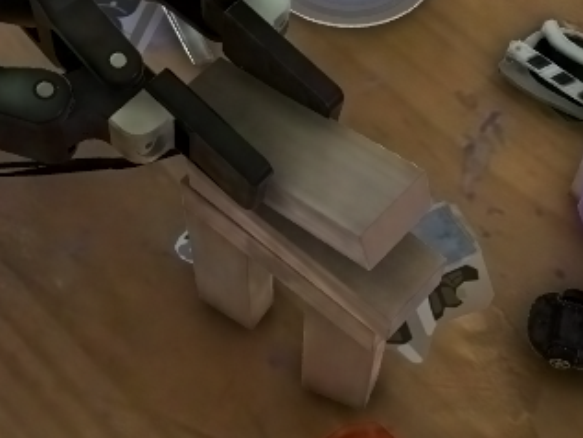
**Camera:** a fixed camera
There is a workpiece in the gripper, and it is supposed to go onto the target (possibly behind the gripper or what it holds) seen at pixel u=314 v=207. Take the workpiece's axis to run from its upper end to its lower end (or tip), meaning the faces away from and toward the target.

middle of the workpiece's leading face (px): (296, 174)
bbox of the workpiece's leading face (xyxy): [173, 91, 433, 272]
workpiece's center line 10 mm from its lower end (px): (287, 150)
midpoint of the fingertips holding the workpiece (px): (296, 154)
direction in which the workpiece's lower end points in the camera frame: [0.18, 0.56, 0.81]
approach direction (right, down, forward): [-0.06, 0.46, 0.89]
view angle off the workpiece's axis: 42°
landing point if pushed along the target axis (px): (295, 198)

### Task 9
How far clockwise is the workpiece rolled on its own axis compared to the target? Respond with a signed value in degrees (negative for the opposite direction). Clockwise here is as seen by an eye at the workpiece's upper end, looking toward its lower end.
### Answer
1

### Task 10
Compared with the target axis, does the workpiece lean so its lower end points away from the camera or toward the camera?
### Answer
toward

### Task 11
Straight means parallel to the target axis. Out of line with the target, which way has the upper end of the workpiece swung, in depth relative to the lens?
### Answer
Away from the lens

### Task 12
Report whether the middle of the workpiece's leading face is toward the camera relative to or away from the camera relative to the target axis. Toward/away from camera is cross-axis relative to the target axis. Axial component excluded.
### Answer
away

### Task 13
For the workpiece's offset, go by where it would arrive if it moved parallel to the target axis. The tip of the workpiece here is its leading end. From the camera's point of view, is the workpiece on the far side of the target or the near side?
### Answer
The far side

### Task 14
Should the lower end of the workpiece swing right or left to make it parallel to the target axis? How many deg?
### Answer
14° left

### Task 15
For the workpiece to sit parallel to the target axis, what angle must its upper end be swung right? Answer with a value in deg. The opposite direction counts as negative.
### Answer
14
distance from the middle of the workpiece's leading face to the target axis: 6.0 mm
